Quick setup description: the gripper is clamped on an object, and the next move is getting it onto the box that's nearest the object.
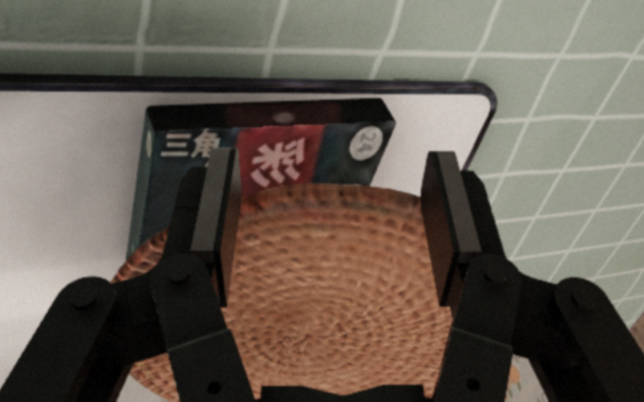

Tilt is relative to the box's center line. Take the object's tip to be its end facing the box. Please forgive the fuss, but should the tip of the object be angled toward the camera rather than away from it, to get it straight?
Yes
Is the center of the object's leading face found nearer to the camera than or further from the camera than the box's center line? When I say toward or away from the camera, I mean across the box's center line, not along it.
nearer
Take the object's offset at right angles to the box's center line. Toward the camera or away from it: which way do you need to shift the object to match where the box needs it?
Away
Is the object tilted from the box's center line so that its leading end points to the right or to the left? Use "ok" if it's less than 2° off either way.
right
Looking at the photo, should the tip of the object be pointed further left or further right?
It should be pointed further left.
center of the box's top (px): [250, 249]
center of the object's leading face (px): [318, 325]
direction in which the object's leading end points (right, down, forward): [-0.06, -0.66, 0.75]
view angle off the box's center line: 52°
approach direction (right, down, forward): [-0.35, -0.63, 0.69]
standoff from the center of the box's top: 51.7 mm
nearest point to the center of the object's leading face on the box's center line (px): [283, 353]
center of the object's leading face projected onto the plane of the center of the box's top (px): [280, 224]
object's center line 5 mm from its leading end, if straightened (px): [322, 337]
